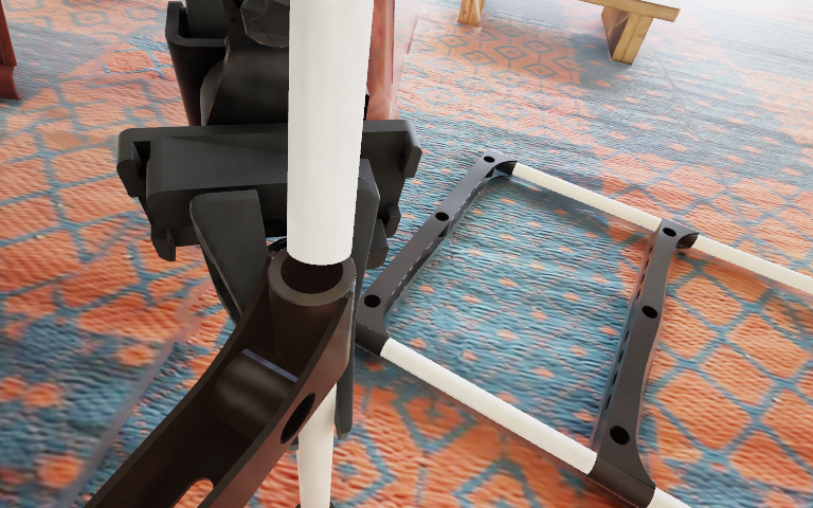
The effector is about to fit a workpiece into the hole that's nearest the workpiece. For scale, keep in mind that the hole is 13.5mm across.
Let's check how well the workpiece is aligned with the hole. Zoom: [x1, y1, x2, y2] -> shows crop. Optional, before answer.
[170, 0, 530, 360]
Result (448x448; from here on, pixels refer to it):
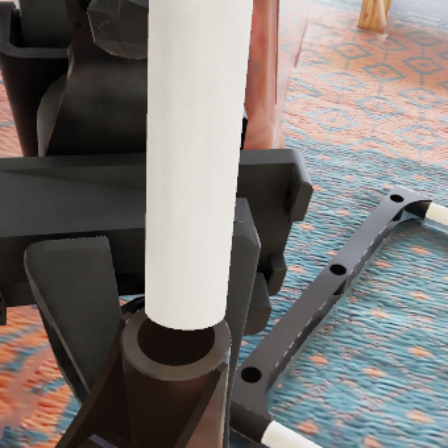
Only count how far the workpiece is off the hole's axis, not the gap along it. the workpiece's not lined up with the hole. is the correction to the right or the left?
to the left
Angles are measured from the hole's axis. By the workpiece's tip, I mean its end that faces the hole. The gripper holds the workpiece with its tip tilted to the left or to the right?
The tip is tilted to the left.
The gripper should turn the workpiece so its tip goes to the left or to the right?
So the tip goes to the right.
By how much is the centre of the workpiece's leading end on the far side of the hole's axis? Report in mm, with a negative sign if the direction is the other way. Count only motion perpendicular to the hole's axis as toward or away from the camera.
-0.4
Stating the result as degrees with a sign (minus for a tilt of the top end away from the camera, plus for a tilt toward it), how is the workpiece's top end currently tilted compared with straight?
-16°
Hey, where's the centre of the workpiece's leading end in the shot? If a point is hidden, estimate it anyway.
(185,309)
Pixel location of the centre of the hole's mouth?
(176,336)
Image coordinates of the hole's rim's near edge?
(176,366)
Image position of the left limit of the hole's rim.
(137,336)
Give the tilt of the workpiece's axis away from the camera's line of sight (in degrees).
61 degrees
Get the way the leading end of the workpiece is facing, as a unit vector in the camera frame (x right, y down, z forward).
[-0.13, 0.86, 0.49]
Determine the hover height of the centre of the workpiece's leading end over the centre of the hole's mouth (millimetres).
7.4 mm
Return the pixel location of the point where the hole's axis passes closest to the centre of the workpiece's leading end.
(176,307)
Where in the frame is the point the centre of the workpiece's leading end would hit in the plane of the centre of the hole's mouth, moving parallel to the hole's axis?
(185,338)
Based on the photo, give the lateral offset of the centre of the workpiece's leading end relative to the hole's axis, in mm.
1.6 mm
